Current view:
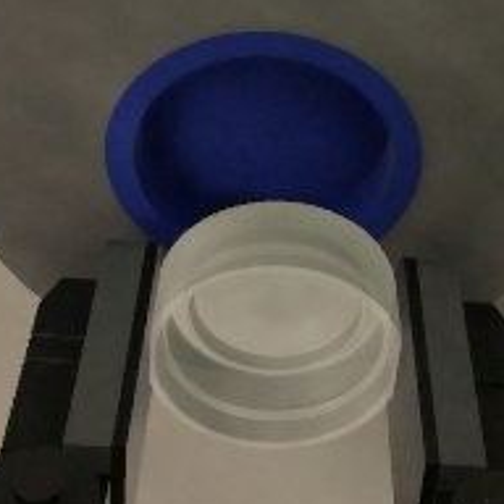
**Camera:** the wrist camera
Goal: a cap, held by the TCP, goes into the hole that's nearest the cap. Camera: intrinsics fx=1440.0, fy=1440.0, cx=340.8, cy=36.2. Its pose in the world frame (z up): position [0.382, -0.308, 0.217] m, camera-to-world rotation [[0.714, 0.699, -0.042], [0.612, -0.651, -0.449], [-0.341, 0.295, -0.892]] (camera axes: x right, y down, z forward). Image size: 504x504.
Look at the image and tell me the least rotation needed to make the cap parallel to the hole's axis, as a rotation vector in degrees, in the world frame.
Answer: [1, 0, -1]

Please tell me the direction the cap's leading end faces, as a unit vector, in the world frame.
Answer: [-0.44, -0.03, -0.90]

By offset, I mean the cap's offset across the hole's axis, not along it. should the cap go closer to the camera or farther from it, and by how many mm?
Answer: closer to the camera, 20 mm

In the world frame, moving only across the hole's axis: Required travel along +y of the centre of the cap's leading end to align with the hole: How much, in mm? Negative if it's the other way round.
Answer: 15

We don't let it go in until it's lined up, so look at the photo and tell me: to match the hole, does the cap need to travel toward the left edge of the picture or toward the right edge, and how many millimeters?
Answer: Toward the left edge, 3 mm

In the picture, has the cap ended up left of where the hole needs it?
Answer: No

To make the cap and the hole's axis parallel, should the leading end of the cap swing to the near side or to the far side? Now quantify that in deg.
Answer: near side, 1°
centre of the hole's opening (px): (263, 161)
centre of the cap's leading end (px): (276, 289)
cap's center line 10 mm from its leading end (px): (275, 344)
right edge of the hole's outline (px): (392, 168)
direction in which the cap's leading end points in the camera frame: [-0.02, -0.55, 0.83]
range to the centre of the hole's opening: 18.1 cm
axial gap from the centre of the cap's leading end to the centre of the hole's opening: 2 mm
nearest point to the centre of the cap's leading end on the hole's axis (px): (263, 171)
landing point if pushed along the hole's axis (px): (277, 279)
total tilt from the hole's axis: 2°
